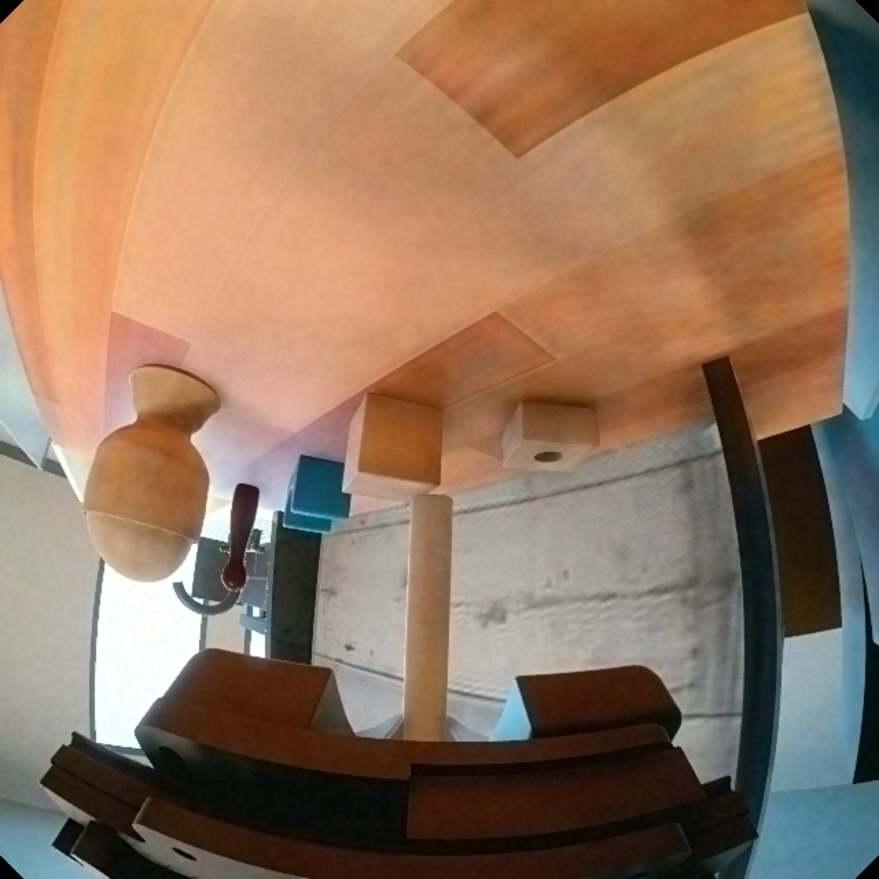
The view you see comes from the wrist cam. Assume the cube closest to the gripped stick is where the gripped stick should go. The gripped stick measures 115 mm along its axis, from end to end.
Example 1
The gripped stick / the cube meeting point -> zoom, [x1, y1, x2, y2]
[260, 410, 560, 710]
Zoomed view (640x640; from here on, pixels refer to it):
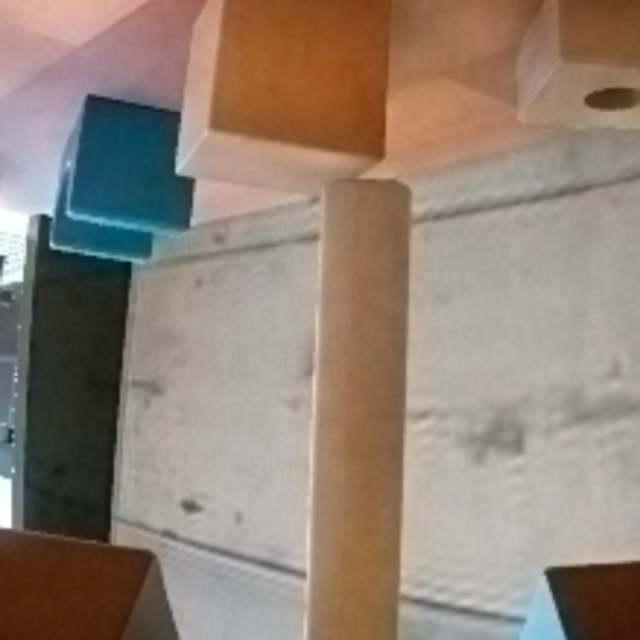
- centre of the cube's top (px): [273, 169]
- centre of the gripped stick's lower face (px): [367, 187]
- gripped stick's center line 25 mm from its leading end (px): [363, 332]
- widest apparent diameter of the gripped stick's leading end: 89 px
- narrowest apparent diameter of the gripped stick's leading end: 18 px
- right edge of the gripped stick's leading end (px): [411, 189]
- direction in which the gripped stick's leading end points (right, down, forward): [0.02, -0.94, 0.34]
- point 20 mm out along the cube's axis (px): [264, 286]
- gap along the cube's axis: 1 mm
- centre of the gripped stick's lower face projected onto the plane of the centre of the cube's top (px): [367, 182]
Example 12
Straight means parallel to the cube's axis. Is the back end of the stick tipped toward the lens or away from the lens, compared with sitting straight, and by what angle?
Away from the lens, 4°
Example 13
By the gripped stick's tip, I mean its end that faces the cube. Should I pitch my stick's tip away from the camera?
Yes.
